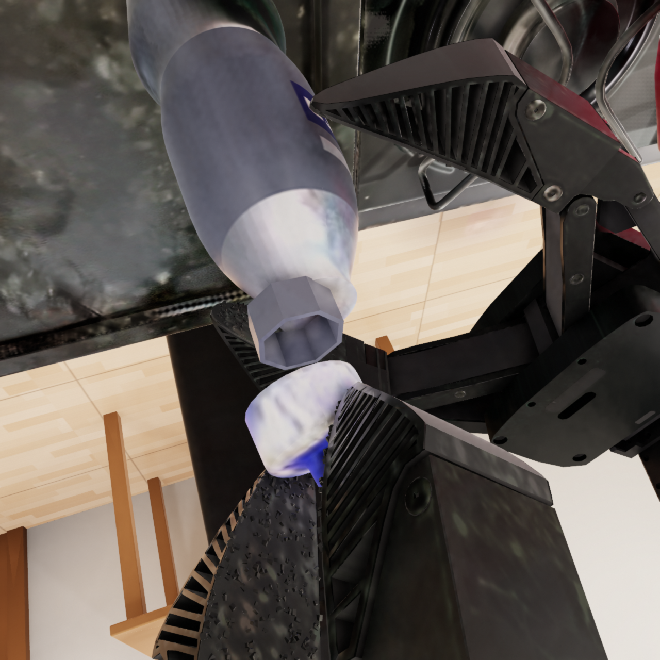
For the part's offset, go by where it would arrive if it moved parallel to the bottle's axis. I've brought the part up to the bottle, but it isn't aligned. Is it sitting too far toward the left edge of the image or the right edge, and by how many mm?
The left edge, 5.0 mm
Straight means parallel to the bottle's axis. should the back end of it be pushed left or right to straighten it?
left
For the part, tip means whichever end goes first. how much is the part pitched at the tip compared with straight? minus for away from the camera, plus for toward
+6.5°
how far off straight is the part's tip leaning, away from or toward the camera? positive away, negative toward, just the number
-6.5°
